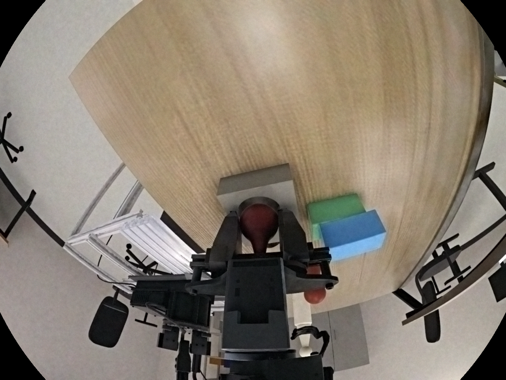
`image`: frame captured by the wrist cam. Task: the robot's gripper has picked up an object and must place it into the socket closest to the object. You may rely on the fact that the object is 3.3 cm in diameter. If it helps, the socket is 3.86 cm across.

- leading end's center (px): (258, 215)
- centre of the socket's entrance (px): (259, 212)
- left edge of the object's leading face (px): (241, 215)
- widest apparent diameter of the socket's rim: 43 px
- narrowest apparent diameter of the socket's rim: 29 px
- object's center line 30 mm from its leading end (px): (259, 242)
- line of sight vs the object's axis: 45 degrees
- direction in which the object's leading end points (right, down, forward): [0.00, -0.61, 0.79]
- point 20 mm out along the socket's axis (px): (259, 230)
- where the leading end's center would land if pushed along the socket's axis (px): (258, 210)

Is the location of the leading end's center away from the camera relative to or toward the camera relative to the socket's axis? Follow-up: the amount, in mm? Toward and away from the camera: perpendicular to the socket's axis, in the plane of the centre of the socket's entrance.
toward, 2 mm

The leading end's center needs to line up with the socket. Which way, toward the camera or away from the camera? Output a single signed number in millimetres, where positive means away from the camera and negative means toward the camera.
2

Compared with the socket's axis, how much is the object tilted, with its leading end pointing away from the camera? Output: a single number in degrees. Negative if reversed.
3

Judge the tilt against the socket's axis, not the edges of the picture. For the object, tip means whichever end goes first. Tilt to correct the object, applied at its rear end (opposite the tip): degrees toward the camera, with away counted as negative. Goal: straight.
-3°
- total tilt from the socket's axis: 3 degrees
